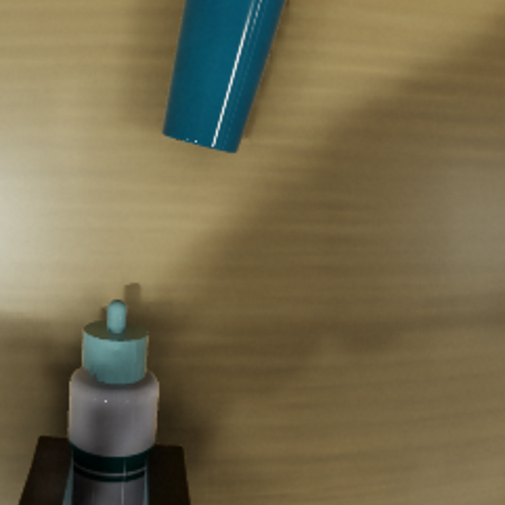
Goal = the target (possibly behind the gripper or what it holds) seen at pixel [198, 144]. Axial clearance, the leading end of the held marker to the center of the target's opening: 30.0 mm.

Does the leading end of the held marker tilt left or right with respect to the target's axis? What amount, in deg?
left, 11 deg
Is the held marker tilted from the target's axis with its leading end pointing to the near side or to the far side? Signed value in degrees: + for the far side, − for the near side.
0
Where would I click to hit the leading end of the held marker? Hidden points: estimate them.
(117, 299)
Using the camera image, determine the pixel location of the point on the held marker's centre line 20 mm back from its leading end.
(112, 401)
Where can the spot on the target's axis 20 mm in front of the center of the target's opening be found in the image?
(169, 258)
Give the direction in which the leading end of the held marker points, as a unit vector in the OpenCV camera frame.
[0.06, -0.99, -0.10]
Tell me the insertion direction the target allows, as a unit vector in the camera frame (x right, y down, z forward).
[0.24, -0.96, -0.12]
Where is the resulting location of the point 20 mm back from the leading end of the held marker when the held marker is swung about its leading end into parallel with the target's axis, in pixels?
(92, 397)
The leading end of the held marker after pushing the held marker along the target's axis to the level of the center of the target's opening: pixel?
(159, 134)
